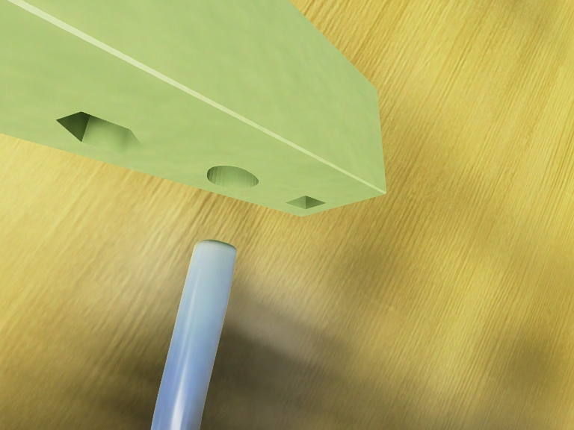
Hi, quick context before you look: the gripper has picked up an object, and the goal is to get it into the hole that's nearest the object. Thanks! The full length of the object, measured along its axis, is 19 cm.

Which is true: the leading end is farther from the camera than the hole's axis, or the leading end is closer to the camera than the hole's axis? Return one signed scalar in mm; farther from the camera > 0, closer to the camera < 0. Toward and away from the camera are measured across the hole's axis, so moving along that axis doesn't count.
+10
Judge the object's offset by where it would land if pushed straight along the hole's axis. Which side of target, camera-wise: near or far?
Far.
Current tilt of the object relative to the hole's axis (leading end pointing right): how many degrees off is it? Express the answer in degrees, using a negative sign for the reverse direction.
+5
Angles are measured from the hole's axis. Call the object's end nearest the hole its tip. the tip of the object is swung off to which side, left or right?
right
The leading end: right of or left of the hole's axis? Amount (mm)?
Left, 3 mm
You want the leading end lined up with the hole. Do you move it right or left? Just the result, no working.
Right
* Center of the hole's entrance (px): [232, 178]
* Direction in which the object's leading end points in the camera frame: [0.12, -0.95, 0.28]
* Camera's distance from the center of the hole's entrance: 8.1 cm
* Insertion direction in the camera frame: [0.03, -0.96, 0.28]
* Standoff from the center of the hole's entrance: 19 mm
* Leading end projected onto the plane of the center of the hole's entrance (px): [222, 188]
